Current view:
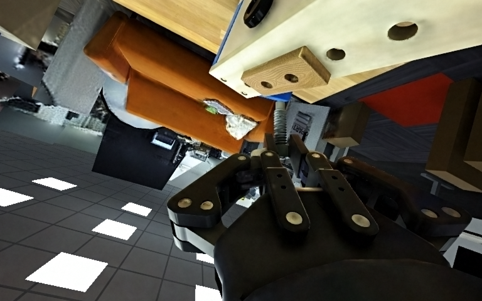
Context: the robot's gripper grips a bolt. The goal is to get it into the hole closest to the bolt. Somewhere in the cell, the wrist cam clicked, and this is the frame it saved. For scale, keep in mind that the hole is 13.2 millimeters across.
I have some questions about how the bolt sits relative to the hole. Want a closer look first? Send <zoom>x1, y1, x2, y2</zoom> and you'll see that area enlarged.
<zoom>240, 60, 340, 160</zoom>
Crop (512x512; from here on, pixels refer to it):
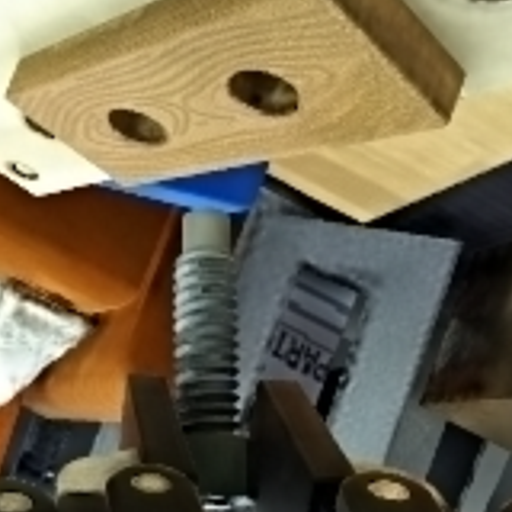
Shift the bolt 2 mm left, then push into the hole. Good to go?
No. That move goes the wrong way. Tilt the bolt's tail end 20° left and 4° to the far side, pivoting on its leading end. Shift the bolt 2 mm right. Then slide it straight in.
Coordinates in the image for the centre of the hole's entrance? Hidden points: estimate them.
(262, 93)
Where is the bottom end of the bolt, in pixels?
(205, 216)
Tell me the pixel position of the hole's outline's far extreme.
(255, 111)
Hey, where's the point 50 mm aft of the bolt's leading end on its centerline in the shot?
(207, 489)
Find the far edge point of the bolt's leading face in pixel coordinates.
(202, 226)
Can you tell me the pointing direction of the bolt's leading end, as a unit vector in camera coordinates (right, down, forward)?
[0.03, -0.98, 0.18]
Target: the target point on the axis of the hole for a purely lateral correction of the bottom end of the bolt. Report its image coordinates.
(215, 217)
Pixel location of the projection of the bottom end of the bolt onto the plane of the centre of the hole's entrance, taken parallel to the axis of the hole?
(253, 92)
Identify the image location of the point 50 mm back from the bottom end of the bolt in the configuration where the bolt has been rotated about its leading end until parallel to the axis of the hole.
(107, 472)
